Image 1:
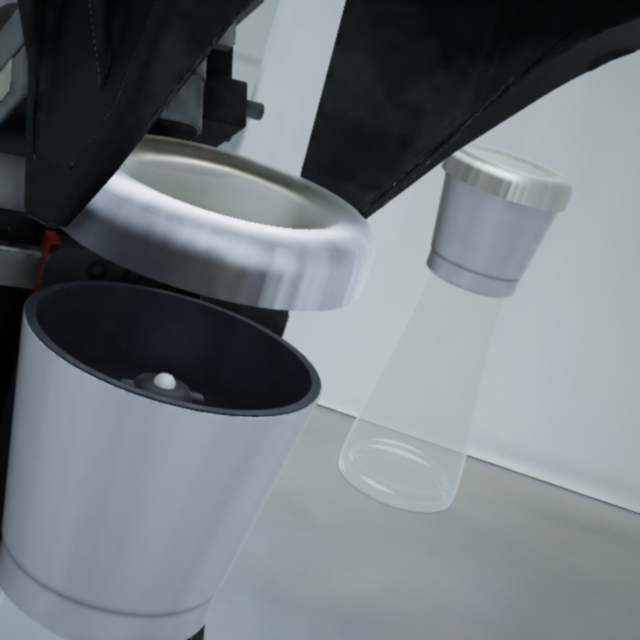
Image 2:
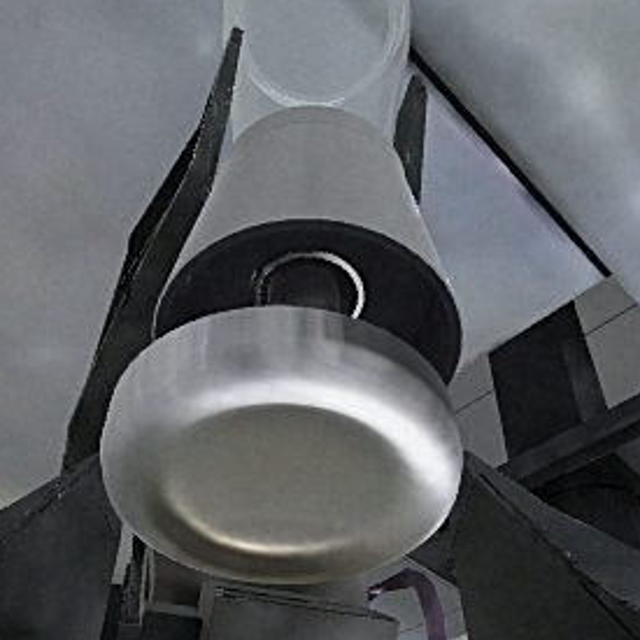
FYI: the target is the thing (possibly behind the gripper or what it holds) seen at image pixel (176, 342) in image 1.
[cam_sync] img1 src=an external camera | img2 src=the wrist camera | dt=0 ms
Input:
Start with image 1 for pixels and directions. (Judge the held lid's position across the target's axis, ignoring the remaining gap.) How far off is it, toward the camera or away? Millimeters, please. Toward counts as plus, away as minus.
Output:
-6 mm
